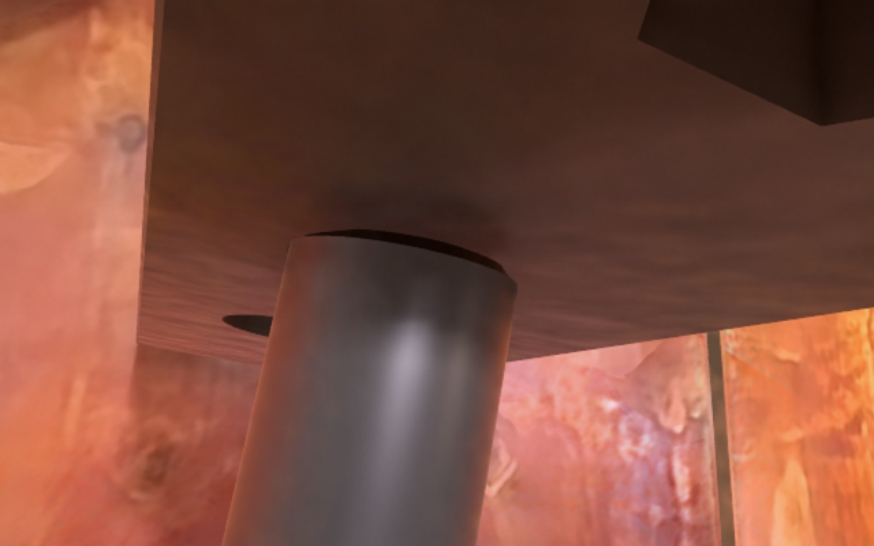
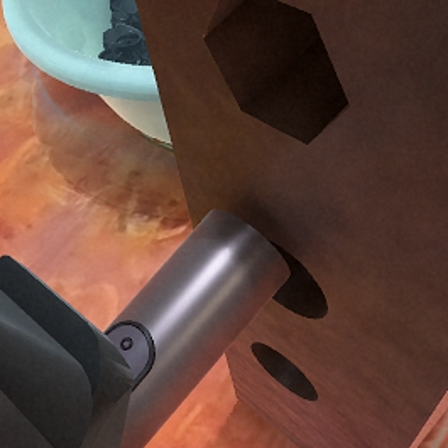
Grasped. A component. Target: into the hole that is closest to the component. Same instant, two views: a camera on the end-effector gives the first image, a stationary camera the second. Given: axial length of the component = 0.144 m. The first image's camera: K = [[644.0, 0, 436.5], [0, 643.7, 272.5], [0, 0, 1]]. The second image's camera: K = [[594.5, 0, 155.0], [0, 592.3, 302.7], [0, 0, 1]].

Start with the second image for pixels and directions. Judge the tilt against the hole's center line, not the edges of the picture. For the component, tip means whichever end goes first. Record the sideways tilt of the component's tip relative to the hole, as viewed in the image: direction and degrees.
Left, 2.7°
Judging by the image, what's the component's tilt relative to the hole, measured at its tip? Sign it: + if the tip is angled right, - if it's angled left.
-2.7°
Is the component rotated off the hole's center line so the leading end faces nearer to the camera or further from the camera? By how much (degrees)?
Nearer, 6.1 deg
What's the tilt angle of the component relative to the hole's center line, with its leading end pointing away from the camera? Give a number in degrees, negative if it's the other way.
-6.1
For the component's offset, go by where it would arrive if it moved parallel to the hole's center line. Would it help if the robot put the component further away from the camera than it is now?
Yes
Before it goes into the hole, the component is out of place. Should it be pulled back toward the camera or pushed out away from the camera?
Pushed out
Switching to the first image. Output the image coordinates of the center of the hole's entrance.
[399, 271]
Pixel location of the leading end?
[404, 268]
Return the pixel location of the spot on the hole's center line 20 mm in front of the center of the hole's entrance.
[373, 435]
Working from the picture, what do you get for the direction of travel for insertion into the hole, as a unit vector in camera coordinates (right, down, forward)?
[0.13, -0.95, 0.28]
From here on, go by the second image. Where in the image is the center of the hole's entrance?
[279, 277]
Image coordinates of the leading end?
[248, 244]
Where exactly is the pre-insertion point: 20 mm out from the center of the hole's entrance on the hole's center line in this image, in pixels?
[224, 336]
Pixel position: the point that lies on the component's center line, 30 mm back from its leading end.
[159, 347]
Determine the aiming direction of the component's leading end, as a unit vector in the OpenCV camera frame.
[0.65, -0.75, 0.12]
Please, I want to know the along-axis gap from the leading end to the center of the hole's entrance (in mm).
4 mm
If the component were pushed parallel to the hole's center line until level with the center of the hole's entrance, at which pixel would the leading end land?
[260, 232]
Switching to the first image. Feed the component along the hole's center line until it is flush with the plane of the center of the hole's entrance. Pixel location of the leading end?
[410, 229]
